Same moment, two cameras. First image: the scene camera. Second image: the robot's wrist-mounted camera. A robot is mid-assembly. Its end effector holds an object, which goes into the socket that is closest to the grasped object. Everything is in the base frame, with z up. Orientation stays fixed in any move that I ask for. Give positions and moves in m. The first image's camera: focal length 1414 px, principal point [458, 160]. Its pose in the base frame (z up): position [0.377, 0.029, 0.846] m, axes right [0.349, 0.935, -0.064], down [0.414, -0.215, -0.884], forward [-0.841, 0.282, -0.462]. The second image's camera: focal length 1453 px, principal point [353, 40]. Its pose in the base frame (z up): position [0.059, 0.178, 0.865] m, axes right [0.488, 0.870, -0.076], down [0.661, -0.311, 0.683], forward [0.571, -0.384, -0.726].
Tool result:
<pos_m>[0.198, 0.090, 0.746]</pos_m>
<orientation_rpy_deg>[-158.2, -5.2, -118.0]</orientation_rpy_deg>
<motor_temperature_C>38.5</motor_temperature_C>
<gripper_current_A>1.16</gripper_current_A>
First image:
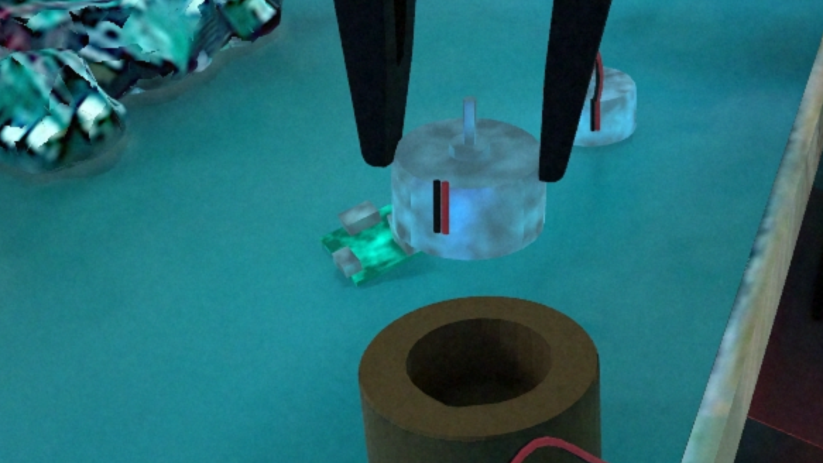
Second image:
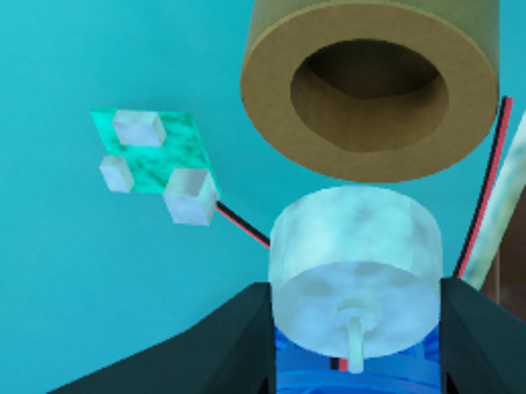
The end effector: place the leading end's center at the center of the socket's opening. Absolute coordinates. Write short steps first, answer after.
Now at [0.198, 0.090, 0.746]
Move by [0.000, 0.000, -0.028]
x: 0.198 + 0.000 = 0.198
y: 0.090 + 0.000 = 0.090
z: 0.746 - 0.028 = 0.718
So: [0.198, 0.090, 0.718]

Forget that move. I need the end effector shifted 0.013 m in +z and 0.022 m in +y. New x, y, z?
[0.198, 0.112, 0.759]
